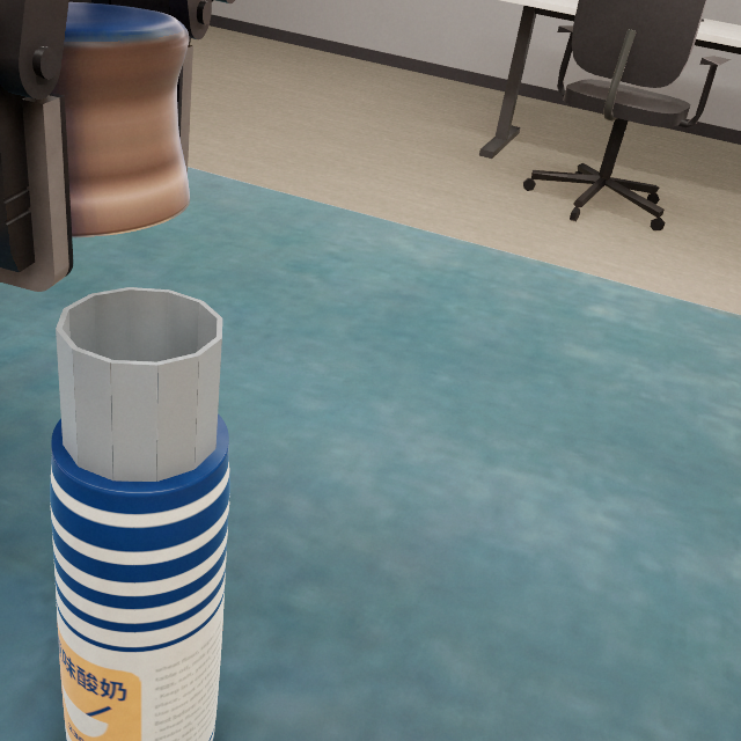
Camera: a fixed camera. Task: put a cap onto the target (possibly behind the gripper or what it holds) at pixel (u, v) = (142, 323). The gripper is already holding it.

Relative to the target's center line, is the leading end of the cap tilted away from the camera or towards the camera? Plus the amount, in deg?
towards, 3°

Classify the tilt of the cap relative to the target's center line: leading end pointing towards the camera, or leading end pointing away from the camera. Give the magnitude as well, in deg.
towards, 3°

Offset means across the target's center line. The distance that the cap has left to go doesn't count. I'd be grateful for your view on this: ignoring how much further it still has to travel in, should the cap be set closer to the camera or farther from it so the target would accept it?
farther

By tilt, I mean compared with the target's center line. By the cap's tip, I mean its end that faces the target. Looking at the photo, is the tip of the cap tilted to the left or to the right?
To the right.

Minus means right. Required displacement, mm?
-13 mm

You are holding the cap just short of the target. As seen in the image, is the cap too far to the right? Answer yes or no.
No

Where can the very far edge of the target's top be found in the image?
[139, 287]

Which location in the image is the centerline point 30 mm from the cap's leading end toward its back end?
[65, 57]

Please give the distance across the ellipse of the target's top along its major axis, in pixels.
165 px

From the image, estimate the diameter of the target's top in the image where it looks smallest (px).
76 px

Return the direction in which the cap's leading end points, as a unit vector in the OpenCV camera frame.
[-0.06, 0.87, 0.49]

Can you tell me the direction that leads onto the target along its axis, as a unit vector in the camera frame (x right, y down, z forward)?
[-0.14, 0.85, 0.51]

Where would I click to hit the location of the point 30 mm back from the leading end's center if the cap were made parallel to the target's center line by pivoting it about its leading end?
[76, 59]

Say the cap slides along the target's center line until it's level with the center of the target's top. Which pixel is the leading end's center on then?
[87, 330]
